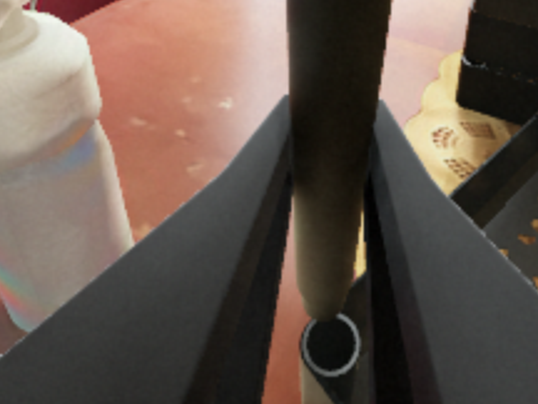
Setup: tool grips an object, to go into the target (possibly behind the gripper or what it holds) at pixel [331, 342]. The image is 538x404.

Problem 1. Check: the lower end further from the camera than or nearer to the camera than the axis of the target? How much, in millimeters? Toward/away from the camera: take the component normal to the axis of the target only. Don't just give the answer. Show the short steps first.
Lower end at (323, 296), target at (331, 342)
Gap along the axis ≈ 6.3 mm
Pushed straight in, it lands at (322, 309)
Its miss has a component of 33.0 px further from the camera
Scale that way ≈ 3.52 px/mm
Offset = 33.0 / 3.52 = 9.4 mm
So: 9.4 mm further
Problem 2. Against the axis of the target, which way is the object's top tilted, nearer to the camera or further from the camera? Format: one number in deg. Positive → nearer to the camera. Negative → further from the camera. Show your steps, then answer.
If it were straight, the object would be seen about 31° from end-on
It's seen about 19° from end-on
Its top leans 31 - 19 = 12° nearer to the camera, so its lower end points further from the camera
So: 12
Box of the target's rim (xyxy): [307, 317, 354, 369]
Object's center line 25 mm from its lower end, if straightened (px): (326, 244)
